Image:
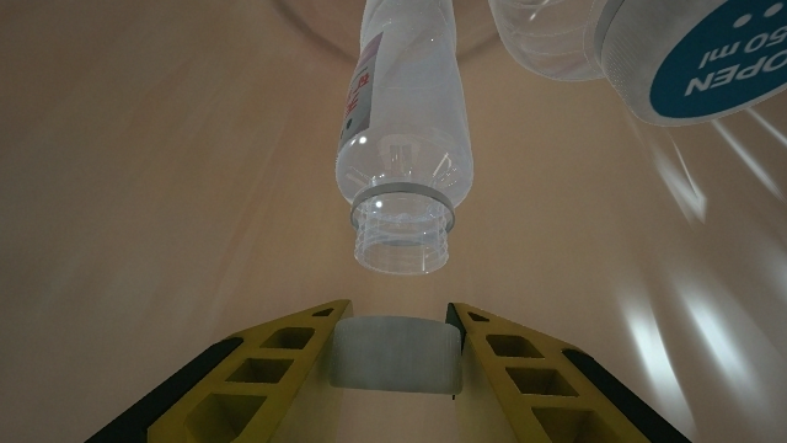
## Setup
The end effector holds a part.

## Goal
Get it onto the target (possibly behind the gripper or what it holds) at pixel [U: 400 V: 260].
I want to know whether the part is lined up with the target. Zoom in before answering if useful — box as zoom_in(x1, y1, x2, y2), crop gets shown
zoom_in(260, 163, 540, 443)
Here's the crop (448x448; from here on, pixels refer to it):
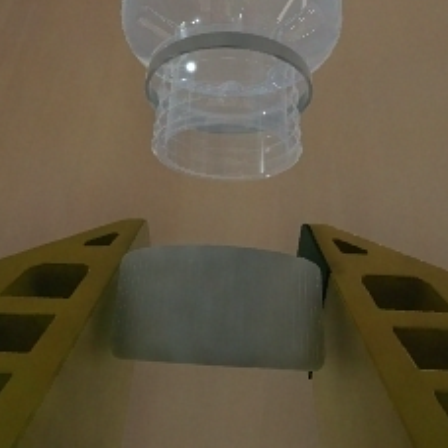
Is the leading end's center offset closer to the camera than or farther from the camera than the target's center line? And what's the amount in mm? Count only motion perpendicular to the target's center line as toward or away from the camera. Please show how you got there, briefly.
Leading end at (220, 267), target at (225, 156)
Gap along the axis ≈ 19.2 mm
Pushed straight on, it lands at (223, 166)
Its miss has a component of 10.7 px farther from the camera
Scale that way ≈ 2.0 px/mm
Offset = 10.7 / 2.0 = 5.4 mm
Final answer: farther, 5.4 mm
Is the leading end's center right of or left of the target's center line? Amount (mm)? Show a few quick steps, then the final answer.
Leading end at (220, 267), target at (225, 156)
Gap along the axis ≈ 19.2 mm
Pushed straight on, it lands at (223, 166)
Its miss has a component of 1.9 px left
Scale that way ≈ 5.08 px/mm
Offset = 1.9 / 5.08 = 0.4 mm
Final answer: left, 0.4 mm
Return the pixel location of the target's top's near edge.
(227, 120)
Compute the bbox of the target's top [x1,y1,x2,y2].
[150, 120, 301, 182]
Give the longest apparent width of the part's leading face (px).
198 px
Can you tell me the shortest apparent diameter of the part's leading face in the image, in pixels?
37 px
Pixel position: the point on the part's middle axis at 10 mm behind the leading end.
(217, 331)
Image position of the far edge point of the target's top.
(224, 182)
